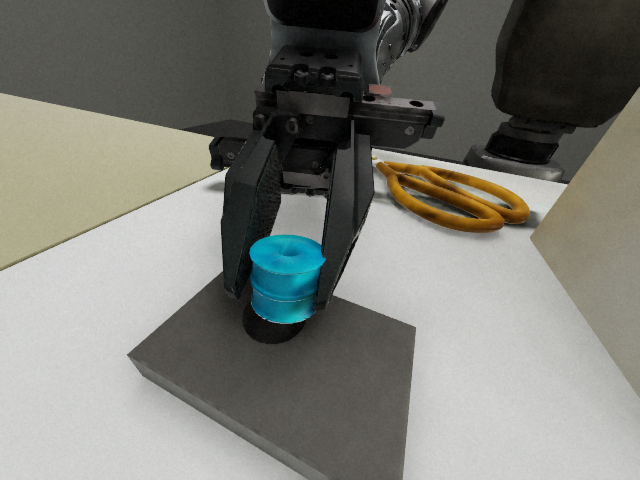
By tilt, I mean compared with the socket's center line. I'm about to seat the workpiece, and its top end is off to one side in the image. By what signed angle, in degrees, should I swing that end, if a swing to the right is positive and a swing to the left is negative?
-2°

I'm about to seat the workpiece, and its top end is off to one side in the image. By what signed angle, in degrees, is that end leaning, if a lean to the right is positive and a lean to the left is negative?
2°

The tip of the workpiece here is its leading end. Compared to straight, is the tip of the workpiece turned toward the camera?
Yes

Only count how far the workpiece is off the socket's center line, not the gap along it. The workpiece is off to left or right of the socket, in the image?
Right

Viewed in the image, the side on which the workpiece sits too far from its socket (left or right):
Right

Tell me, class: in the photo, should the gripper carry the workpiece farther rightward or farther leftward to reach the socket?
It should carry it farther leftward.

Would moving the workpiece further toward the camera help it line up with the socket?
No
